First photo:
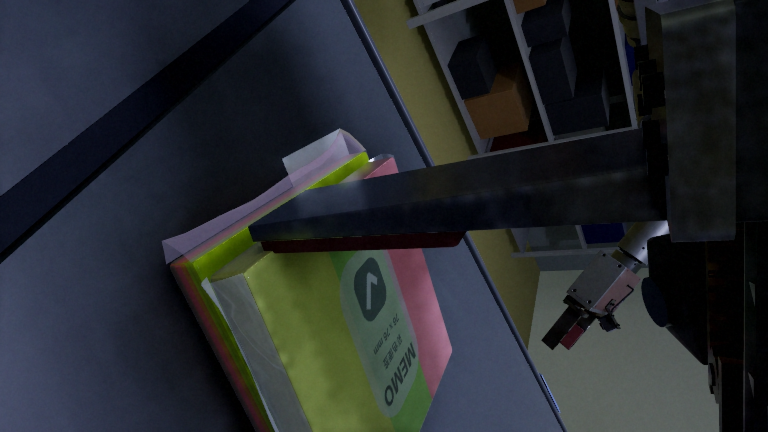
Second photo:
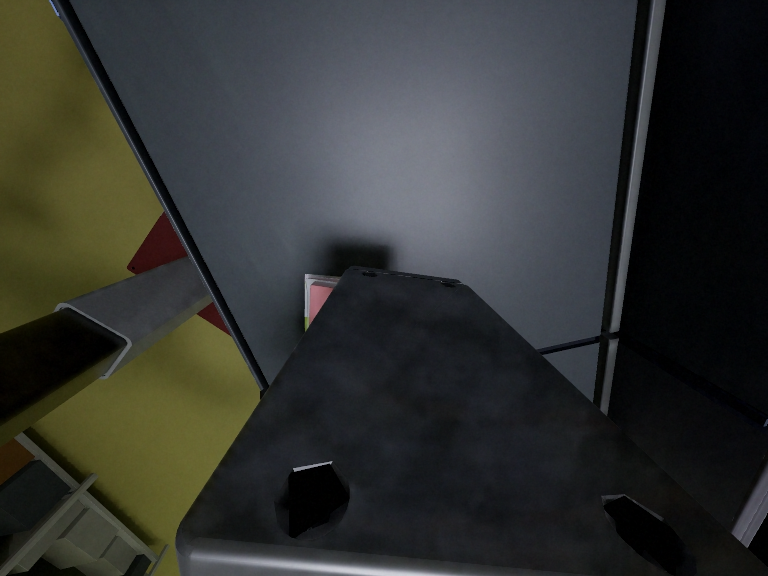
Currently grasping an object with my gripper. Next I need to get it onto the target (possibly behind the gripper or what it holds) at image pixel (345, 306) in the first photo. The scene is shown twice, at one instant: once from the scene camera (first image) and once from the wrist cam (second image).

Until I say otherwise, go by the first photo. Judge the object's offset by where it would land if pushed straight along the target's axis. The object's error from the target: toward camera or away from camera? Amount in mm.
Toward camera, 3.7 mm.

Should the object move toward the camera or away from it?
away

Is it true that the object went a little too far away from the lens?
No

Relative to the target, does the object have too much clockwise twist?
Yes.

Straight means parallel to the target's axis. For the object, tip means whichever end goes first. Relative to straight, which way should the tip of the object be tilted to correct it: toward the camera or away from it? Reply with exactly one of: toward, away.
away

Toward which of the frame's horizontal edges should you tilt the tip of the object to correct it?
Toward the top edge

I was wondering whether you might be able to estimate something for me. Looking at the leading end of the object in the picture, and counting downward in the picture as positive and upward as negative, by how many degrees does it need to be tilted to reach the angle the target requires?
-3°

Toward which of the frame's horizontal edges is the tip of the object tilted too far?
Toward the bottom edge

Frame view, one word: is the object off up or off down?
down

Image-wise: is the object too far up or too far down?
Too far down

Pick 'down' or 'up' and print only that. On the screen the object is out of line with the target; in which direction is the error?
down
